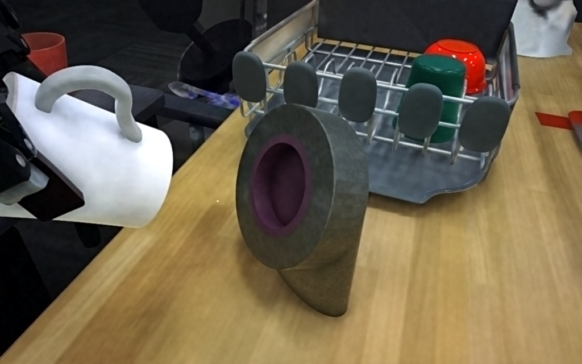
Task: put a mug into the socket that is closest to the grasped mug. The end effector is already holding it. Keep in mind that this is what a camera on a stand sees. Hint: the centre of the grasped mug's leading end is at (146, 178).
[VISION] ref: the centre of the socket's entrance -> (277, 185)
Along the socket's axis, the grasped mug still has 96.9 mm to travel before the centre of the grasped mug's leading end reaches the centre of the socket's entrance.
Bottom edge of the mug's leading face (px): (135, 227)
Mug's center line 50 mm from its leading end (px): (62, 159)
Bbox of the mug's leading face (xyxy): [122, 130, 173, 228]
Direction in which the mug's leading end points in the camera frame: [0.69, 0.20, 0.70]
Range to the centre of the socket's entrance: 31.8 cm
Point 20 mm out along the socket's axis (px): (255, 183)
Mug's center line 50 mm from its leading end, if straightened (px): (57, 169)
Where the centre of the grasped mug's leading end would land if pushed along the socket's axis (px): (270, 190)
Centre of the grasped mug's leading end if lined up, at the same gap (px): (151, 172)

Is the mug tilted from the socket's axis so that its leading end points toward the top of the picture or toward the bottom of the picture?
Down

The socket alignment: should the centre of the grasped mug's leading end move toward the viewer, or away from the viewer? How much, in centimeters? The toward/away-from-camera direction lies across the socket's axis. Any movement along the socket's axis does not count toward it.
Toward, 0.8 cm

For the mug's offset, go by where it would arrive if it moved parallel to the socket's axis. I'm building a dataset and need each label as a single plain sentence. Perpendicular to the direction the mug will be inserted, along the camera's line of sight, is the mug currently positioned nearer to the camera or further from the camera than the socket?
It is positioned further from the camera.

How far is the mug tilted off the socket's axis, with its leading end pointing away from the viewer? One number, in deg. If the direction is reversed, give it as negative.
7.2

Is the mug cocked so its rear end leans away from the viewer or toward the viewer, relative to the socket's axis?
Toward

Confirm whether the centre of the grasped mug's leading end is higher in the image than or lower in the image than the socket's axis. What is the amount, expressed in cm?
Lower, 0.4 cm

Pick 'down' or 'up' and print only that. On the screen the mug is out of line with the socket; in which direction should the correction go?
up
